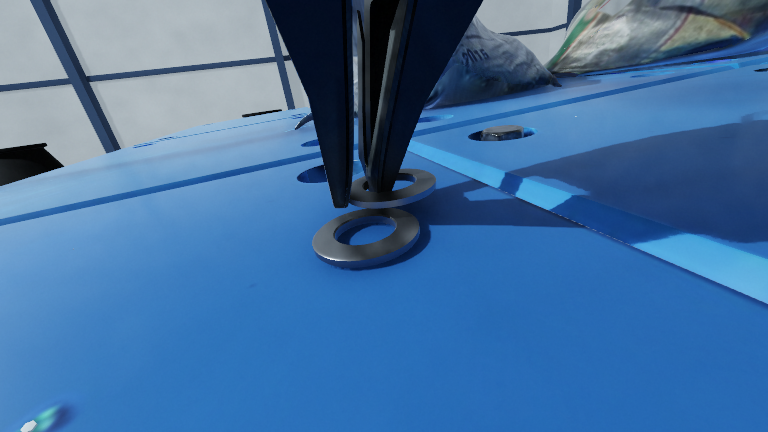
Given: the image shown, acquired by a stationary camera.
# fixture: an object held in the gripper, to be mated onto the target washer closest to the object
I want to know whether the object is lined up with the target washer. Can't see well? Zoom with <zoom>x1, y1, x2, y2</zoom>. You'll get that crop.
<zoom>250, 80, 530, 360</zoom>
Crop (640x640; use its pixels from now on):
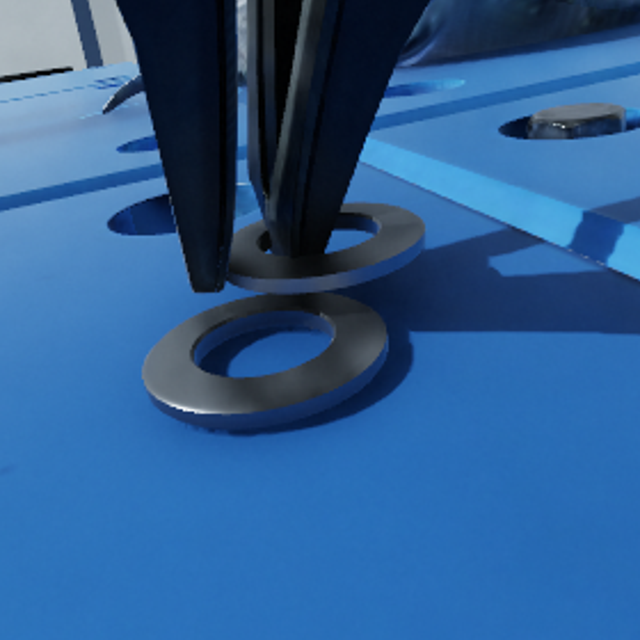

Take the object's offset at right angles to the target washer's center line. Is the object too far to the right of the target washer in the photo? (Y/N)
Y

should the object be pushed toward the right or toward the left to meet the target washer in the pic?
toward the left

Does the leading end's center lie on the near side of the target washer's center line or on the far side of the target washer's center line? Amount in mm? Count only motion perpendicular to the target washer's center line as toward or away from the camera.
17.6 mm to the far side

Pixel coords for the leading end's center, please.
x=321, y=251

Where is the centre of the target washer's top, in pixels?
x=263, y=338

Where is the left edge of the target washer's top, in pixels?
x=140, y=359

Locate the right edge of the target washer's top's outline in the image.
x=384, y=317

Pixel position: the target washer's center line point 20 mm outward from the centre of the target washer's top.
x=231, y=177

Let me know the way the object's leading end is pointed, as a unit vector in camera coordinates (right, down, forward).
[0.15, 0.90, 0.41]

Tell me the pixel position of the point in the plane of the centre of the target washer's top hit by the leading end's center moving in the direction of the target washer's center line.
x=324, y=274
